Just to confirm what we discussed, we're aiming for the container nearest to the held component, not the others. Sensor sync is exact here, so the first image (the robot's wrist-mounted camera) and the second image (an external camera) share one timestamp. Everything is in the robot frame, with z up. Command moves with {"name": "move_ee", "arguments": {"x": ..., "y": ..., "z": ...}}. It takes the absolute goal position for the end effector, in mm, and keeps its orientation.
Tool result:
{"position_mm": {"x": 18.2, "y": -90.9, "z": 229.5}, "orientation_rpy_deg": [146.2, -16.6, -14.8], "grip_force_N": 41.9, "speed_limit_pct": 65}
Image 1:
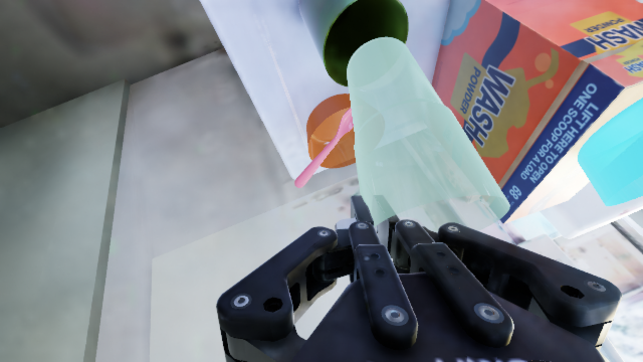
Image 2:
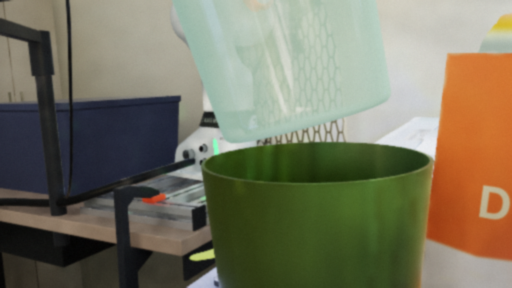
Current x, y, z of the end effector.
{"x": 18.2, "y": -90.9, "z": 229.5}

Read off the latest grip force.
41.9 N

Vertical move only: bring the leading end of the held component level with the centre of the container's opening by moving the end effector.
{"name": "move_ee", "arguments": {"x": 18.2, "y": -90.9, "z": 215.5}}

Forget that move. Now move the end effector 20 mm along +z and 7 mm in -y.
{"name": "move_ee", "arguments": {"x": 18.2, "y": -97.9, "z": 249.5}}
